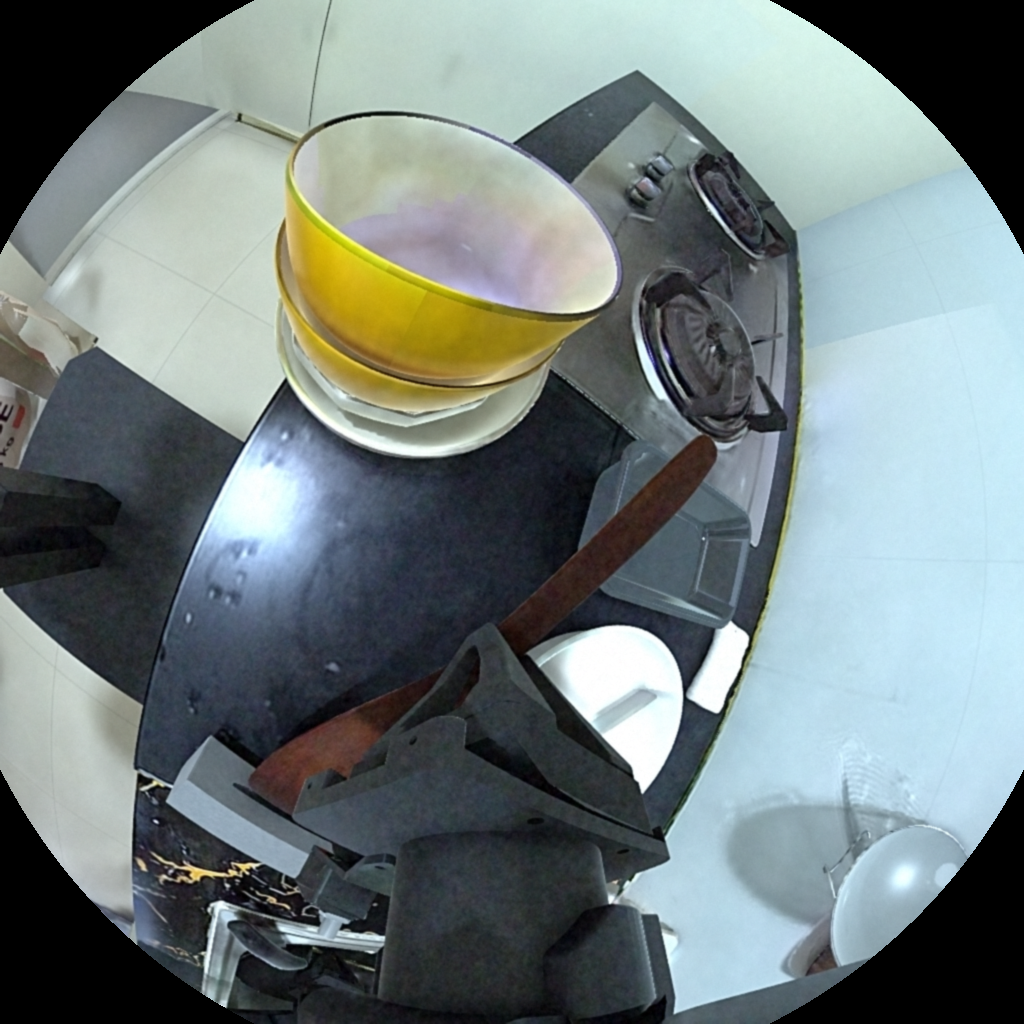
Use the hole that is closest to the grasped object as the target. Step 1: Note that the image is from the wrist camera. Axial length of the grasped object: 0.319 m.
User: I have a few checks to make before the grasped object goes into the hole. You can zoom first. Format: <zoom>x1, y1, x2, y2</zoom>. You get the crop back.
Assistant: <zoom>140, 480, 670, 1010</zoom>
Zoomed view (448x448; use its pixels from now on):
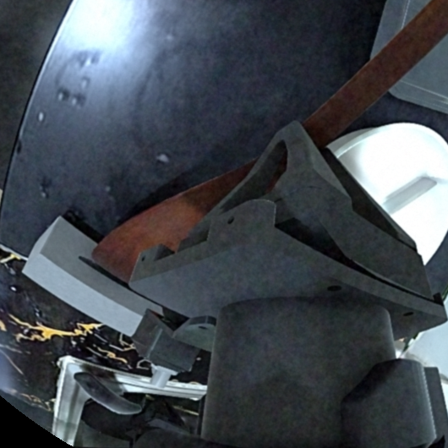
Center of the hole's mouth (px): (122, 281)
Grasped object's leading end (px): (126, 282)
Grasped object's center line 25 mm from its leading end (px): (143, 271)
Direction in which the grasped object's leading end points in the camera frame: [-0.73, 0.68, -0.03]
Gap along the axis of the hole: 9 mm
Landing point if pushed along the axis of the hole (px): (121, 286)
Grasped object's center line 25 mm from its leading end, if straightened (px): (143, 271)
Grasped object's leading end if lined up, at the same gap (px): (127, 277)
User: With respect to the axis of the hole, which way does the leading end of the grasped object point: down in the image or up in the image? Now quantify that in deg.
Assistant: 1 degree down
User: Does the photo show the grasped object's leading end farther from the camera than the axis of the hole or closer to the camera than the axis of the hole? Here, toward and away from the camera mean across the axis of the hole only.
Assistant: Closer
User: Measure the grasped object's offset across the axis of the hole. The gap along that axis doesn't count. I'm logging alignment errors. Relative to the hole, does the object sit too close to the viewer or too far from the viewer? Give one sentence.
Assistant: It sits too close to the viewer.
